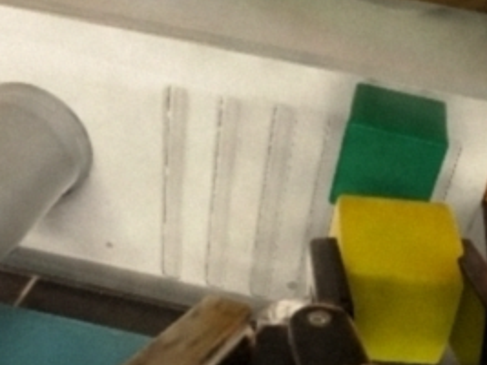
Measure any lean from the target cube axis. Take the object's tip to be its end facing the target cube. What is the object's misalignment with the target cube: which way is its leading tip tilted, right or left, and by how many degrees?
Left, 10 degrees

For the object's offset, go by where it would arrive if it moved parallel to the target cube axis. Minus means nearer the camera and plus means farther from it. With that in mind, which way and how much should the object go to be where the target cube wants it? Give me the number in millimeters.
-3.7 mm

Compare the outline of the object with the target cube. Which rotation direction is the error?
Counterclockwise

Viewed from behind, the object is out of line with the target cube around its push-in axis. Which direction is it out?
Counterclockwise

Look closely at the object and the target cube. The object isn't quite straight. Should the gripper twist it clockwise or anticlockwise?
clockwise

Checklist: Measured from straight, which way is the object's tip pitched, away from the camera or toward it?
The tip is pitched 5° toward the camera.

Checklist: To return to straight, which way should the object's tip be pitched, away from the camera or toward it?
The tip should be pitched 5° away from the camera.
